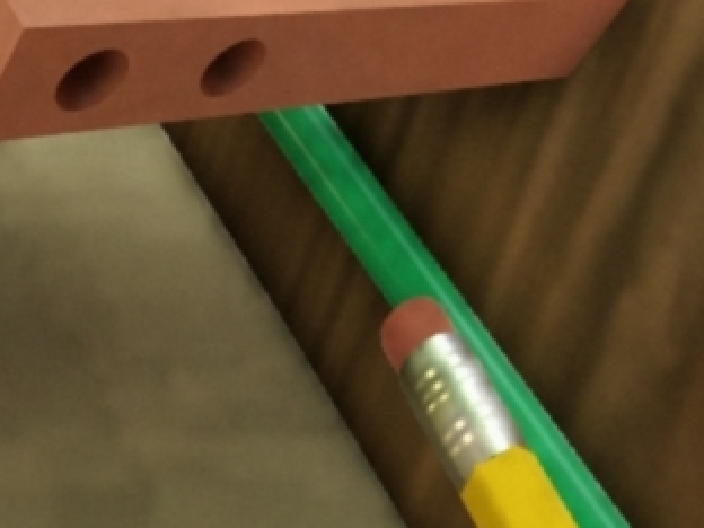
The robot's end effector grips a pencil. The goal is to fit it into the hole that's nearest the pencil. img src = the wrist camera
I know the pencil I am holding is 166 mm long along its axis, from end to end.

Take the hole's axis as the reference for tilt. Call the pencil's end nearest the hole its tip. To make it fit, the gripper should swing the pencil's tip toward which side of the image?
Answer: Left
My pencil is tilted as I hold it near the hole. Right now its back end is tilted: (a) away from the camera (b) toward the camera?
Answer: b
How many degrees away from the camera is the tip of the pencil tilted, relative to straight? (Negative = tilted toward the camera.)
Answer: 15°
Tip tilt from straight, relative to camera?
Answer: 15° away from the camera.
